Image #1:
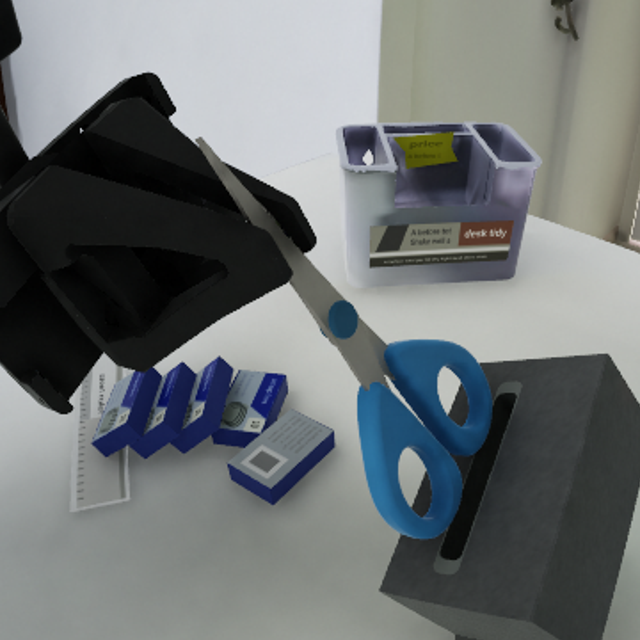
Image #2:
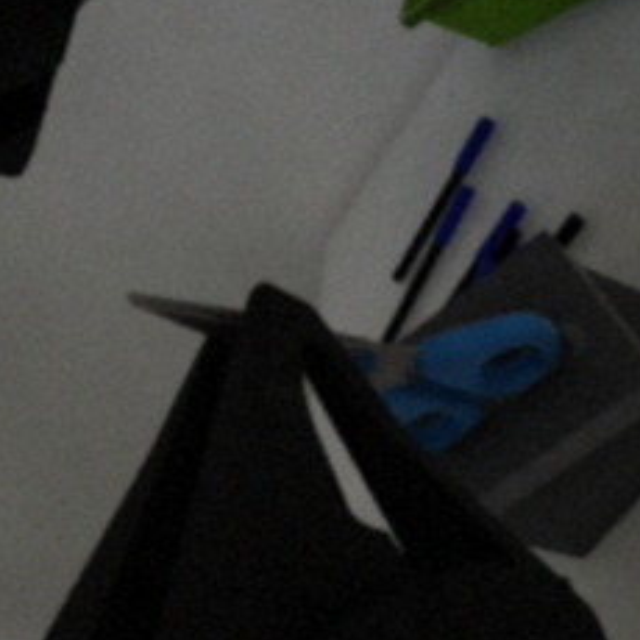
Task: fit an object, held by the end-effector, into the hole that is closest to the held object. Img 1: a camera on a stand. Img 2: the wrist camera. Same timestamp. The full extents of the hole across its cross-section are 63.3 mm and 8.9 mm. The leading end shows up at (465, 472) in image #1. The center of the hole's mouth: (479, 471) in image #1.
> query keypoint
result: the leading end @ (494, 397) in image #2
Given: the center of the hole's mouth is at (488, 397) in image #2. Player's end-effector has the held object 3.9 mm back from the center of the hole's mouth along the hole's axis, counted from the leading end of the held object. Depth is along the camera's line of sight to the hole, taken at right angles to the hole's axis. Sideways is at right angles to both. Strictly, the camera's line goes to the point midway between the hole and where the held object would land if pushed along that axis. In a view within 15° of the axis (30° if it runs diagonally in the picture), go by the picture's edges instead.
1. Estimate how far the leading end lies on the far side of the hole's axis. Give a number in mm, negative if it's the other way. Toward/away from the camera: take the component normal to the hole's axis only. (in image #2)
-3.5
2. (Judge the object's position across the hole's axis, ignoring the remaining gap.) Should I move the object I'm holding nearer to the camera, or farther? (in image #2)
I should move it farther.
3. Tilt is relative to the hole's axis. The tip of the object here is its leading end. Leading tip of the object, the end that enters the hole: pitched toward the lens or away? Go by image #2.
Toward the lens
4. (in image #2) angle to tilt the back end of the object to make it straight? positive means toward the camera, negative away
+5°
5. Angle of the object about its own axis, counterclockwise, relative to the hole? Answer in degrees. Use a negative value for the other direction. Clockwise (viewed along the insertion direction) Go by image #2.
0
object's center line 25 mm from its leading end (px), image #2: (456, 387)
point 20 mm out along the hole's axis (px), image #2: (463, 390)
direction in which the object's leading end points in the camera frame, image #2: [0.53, 0.29, 0.80]
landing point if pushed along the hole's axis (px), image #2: (499, 398)
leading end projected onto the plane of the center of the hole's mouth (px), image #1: (471, 478)
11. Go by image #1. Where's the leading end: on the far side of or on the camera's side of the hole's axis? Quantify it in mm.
0.7 mm to the far side
